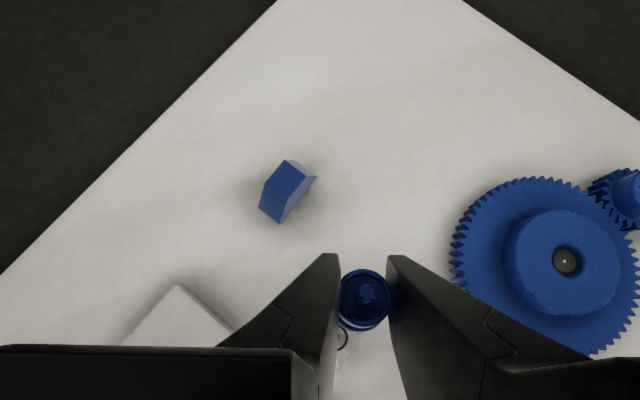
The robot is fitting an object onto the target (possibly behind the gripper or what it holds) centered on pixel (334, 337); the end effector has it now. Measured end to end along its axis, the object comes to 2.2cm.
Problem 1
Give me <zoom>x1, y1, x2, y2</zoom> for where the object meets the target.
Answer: <zoom>270, 240, 410, 380</zoom>
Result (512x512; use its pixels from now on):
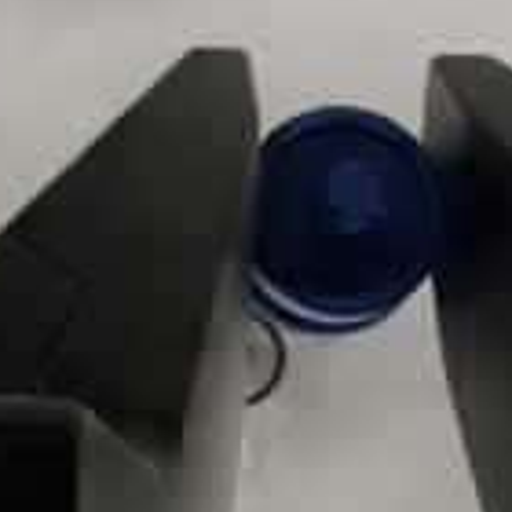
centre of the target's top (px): x=235, y=356
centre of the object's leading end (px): x=321, y=236
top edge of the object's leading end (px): x=318, y=136
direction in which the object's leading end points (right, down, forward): [-0.02, 0.34, 0.94]
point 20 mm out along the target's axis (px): x=252, y=372
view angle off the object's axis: 9 deg
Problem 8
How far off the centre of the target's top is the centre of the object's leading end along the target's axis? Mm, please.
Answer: Can't tell exactly when looking along the axis: about 15 to 30 mm. A look from the side would help.
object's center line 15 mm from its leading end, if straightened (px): x=348, y=233
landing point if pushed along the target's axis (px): x=294, y=239
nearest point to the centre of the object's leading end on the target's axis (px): x=252, y=373
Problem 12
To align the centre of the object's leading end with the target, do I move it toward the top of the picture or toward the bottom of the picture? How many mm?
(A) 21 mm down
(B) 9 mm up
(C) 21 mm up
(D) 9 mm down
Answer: D
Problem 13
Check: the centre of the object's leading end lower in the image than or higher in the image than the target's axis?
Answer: higher
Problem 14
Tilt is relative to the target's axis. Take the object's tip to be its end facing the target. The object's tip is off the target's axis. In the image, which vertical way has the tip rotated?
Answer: Down
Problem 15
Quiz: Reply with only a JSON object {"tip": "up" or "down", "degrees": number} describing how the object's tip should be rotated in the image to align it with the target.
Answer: {"tip": "up", "degrees": 6}
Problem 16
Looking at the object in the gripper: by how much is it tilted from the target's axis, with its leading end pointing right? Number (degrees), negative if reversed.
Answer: 1
